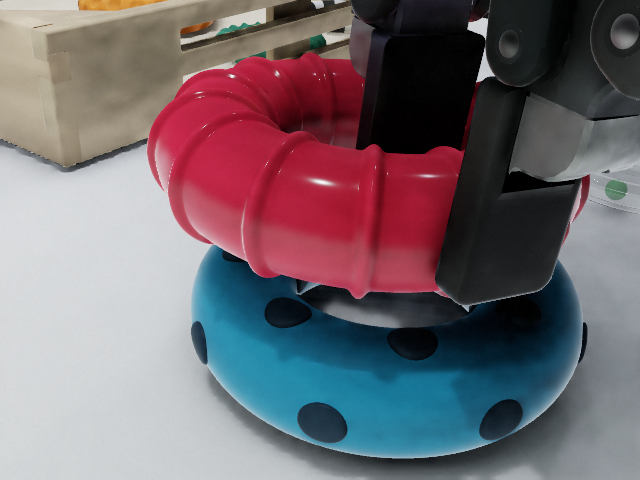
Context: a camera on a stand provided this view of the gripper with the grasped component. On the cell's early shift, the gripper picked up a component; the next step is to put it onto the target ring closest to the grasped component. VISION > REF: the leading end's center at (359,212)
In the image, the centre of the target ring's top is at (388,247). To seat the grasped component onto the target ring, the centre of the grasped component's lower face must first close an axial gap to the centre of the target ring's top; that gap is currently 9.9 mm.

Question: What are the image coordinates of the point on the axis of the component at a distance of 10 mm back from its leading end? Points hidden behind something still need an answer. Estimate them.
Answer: (364,173)
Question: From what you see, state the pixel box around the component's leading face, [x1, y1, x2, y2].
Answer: [188, 151, 534, 305]
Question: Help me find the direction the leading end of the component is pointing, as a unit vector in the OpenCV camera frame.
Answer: [-0.09, 0.88, 0.46]
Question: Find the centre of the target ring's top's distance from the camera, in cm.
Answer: 18.0 cm
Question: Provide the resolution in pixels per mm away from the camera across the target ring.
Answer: 2.0
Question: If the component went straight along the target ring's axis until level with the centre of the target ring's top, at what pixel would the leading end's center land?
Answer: (357,249)
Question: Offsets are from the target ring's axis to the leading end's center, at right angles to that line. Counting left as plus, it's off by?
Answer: 7.5 mm
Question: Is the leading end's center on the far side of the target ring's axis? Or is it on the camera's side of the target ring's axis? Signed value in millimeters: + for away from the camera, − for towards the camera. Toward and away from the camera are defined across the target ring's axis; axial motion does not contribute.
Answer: -1.9
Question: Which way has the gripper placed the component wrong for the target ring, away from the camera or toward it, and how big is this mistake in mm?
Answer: Toward the camera, 1.9 mm.
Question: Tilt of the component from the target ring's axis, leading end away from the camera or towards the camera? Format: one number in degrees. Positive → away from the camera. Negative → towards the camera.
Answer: -2
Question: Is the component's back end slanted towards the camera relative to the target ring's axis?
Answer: no
